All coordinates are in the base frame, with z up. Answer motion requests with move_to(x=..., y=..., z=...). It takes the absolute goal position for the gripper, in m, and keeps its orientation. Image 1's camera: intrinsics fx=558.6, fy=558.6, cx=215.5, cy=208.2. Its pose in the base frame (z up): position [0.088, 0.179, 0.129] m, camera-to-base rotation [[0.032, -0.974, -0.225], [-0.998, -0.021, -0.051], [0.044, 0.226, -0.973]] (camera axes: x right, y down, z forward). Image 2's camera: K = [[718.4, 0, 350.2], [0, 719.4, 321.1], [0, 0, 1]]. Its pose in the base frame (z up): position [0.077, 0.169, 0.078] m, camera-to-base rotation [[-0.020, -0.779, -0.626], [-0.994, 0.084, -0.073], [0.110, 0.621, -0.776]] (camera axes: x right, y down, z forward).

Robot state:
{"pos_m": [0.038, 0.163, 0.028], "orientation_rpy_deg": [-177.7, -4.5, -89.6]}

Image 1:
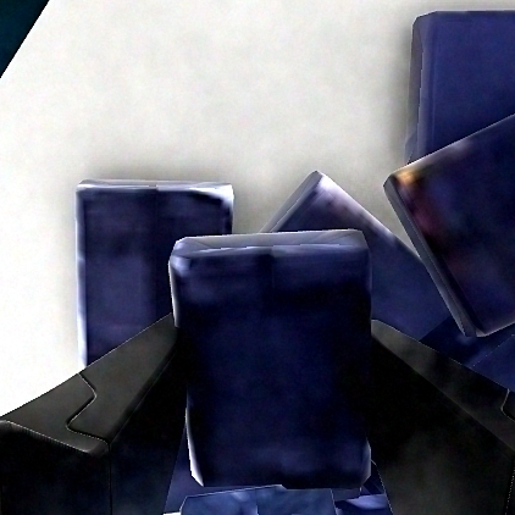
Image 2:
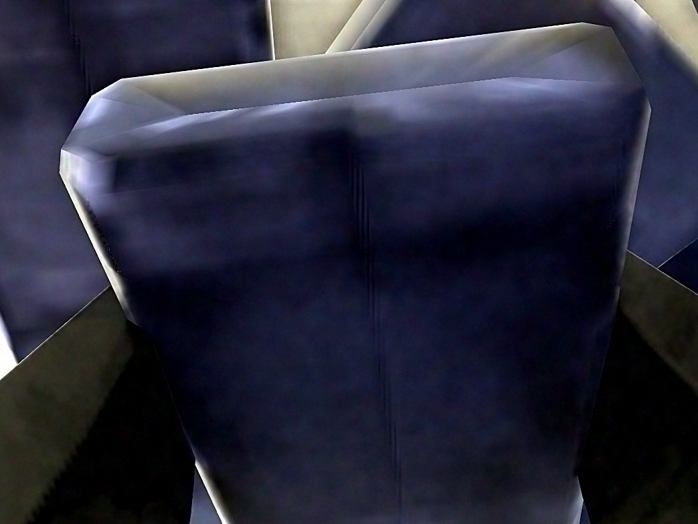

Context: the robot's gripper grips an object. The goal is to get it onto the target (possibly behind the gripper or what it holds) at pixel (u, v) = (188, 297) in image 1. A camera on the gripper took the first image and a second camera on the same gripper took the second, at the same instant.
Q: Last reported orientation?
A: [-177.7, -4.5, -89.6]

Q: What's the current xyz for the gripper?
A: [0.038, 0.163, 0.028]

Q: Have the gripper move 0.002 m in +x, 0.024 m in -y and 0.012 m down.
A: move_to(x=0.040, y=0.139, z=0.016)
